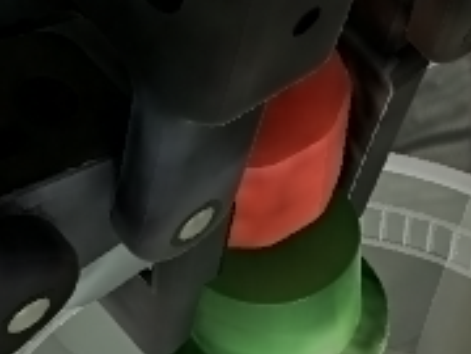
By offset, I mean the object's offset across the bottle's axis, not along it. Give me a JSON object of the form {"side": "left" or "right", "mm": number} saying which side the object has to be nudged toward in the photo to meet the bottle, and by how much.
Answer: {"side": "right", "mm": 3.3}

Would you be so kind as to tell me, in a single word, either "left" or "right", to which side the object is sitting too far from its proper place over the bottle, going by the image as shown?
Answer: left

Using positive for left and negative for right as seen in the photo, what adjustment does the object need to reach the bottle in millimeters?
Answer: -3.3 mm

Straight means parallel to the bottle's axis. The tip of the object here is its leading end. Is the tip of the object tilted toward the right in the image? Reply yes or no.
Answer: no

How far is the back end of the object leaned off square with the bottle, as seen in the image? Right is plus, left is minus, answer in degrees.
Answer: 4°

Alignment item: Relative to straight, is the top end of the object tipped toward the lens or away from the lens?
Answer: The top end is tipped 5° toward the lens.

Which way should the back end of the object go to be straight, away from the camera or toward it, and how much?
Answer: Away from the camera, 5 degrees.

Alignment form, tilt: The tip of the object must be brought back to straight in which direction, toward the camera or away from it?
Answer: The tip must be brought back 5° toward the camera.

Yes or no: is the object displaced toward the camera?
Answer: No

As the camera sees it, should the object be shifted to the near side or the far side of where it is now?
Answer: the near side
